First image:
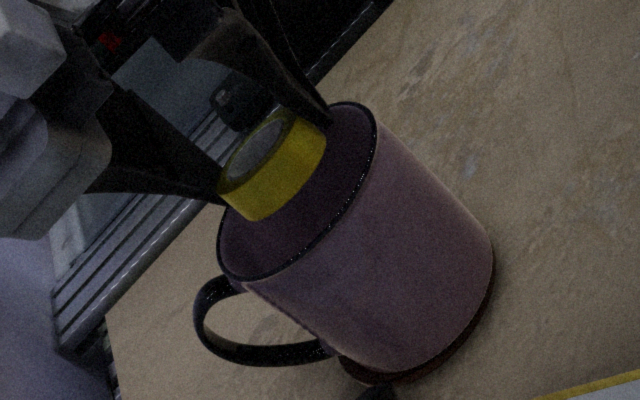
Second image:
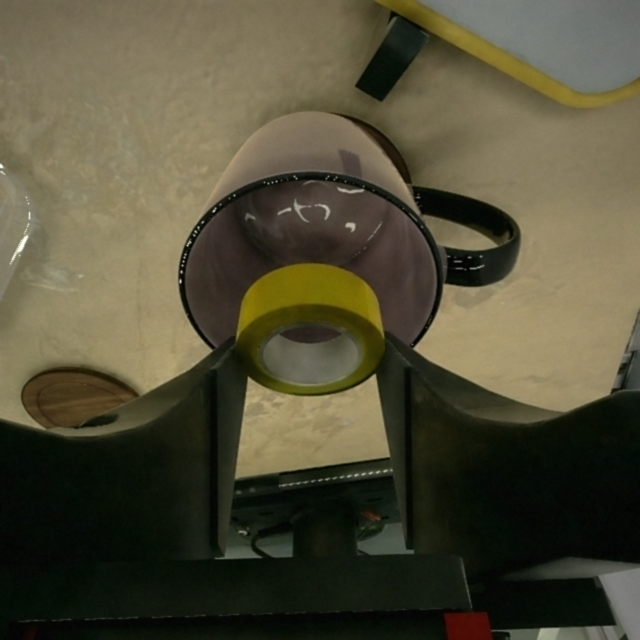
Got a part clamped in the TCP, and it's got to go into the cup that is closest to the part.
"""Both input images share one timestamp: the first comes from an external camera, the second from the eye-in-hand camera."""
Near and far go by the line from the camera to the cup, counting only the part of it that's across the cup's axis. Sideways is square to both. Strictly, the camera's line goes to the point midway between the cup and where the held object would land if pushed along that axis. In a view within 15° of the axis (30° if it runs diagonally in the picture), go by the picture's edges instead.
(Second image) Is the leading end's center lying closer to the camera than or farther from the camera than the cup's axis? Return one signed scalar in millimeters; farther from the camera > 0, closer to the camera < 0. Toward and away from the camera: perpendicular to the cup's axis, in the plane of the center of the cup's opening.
3.5

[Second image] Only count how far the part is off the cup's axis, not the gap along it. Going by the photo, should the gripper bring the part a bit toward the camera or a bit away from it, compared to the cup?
A bit toward the camera, 3.5 mm.

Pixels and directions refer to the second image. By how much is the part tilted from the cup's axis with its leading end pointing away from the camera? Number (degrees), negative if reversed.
-8
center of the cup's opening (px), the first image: (293, 188)
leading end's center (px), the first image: (285, 176)
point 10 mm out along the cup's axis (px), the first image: (276, 174)
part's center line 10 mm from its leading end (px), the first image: (268, 161)
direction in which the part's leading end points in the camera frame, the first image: [0.69, 0.63, 0.36]
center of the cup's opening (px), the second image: (311, 299)
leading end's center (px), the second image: (310, 316)
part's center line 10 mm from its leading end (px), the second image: (310, 338)
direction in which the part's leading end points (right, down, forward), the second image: [-0.02, -0.74, 0.68]
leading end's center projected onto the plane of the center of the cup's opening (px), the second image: (310, 307)
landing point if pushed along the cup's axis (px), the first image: (293, 183)

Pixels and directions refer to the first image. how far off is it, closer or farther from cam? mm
farther, 3.1 mm

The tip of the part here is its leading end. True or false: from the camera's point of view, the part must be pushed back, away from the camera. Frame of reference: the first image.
False
